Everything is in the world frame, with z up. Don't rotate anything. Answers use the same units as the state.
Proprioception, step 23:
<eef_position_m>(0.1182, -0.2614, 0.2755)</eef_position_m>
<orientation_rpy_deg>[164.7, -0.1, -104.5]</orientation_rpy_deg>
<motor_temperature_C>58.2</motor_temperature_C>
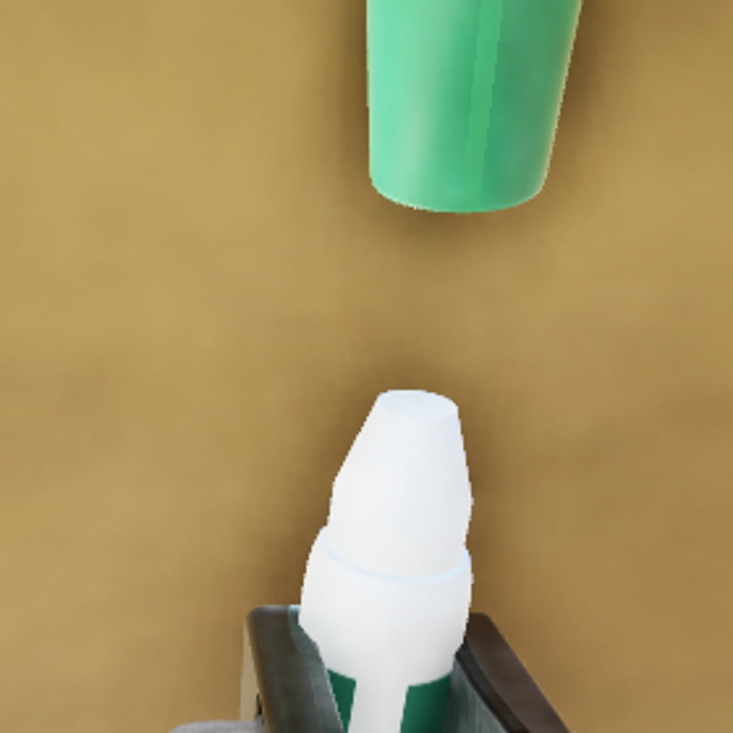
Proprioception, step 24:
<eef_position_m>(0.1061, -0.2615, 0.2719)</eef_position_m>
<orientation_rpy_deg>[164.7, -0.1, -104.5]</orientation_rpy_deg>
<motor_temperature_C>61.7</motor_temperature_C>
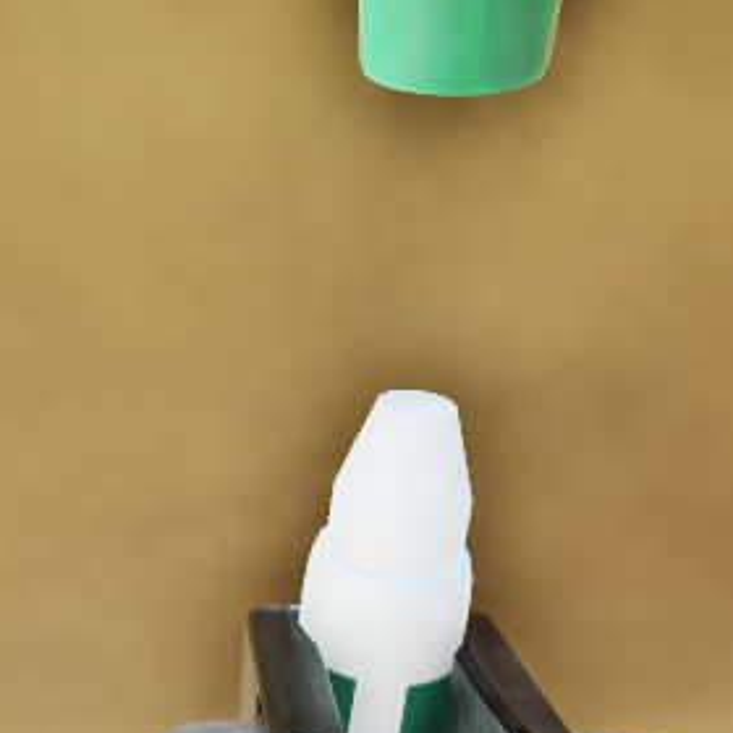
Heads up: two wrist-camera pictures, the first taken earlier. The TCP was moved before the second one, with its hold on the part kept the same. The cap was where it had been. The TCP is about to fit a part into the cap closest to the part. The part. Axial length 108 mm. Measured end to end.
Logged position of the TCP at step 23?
(0.1182, -0.2614, 0.2755)
